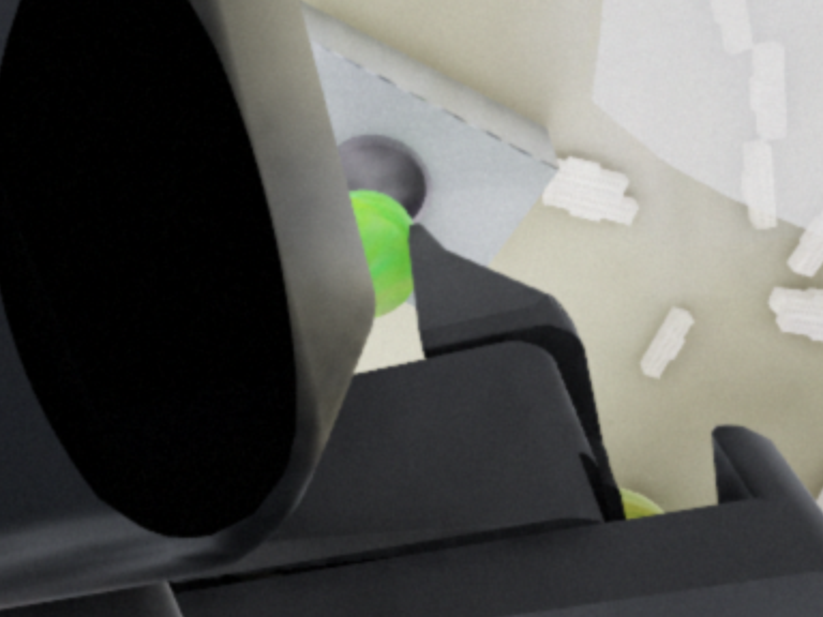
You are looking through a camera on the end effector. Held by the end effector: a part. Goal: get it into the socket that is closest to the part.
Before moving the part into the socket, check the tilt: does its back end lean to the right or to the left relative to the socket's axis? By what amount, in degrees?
Right, 4.9 deg
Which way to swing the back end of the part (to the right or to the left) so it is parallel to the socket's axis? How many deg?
Left, 4.9 deg
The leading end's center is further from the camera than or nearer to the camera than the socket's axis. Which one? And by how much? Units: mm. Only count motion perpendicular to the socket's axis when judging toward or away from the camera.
Further, 7.6 mm
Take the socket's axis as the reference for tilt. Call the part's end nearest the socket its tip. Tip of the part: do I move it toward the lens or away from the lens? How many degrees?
Toward the lens, 10.1°
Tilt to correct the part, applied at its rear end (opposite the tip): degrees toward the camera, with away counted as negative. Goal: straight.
-10.1°
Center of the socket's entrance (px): (375, 186)
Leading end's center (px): (363, 238)
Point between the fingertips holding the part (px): (365, 256)
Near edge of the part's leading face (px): (378, 191)
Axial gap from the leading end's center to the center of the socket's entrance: 17.0 mm
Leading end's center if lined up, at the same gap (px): (365, 215)
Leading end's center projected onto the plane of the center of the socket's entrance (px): (373, 208)
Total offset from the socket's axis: 7.8 mm
